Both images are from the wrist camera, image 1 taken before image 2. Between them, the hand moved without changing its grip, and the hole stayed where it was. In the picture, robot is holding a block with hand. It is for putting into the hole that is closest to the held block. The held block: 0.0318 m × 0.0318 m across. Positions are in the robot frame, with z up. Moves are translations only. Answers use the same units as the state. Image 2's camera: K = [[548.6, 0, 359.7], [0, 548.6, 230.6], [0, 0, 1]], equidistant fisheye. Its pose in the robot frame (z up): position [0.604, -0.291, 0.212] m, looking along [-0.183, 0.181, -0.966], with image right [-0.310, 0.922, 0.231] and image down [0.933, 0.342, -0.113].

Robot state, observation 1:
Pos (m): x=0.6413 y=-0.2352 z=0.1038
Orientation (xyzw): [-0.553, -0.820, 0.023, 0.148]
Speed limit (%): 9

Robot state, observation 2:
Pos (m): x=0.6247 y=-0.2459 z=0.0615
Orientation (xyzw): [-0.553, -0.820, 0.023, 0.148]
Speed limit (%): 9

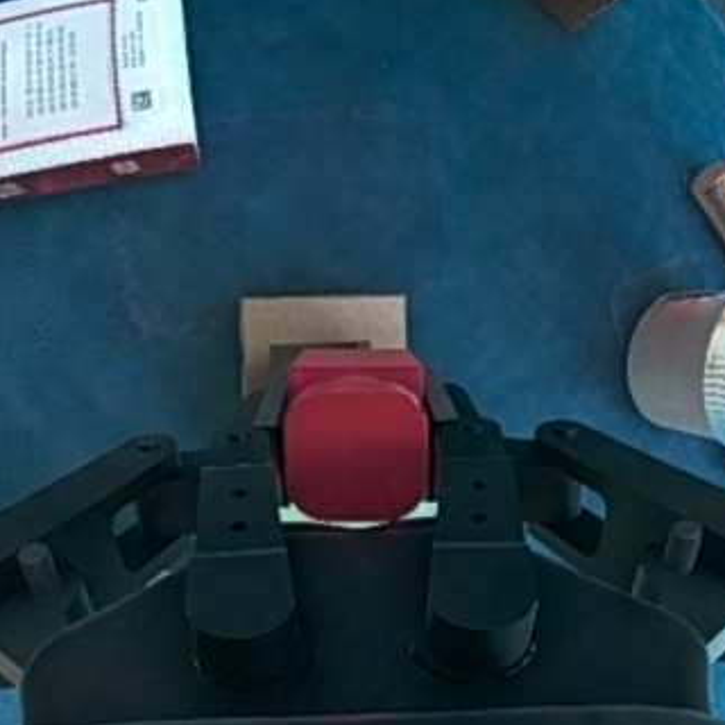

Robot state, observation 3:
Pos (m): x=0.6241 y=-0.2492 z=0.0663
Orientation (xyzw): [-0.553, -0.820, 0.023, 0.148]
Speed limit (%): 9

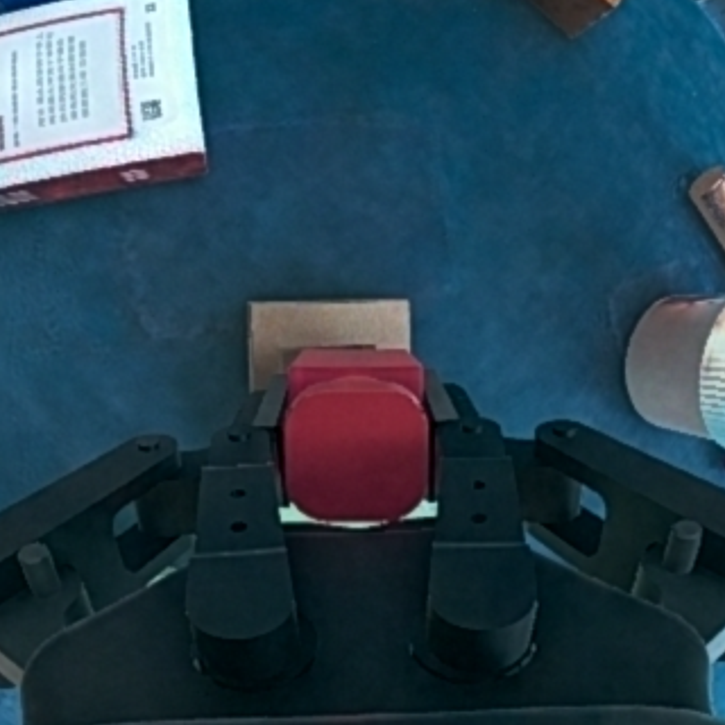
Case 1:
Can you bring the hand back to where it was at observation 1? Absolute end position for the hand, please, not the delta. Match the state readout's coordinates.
x=0.6413 y=-0.2352 z=0.1038
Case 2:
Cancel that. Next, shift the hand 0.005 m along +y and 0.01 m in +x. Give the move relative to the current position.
x=0.0100 y=0.0050 z=0.0000
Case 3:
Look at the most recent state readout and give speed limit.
9%
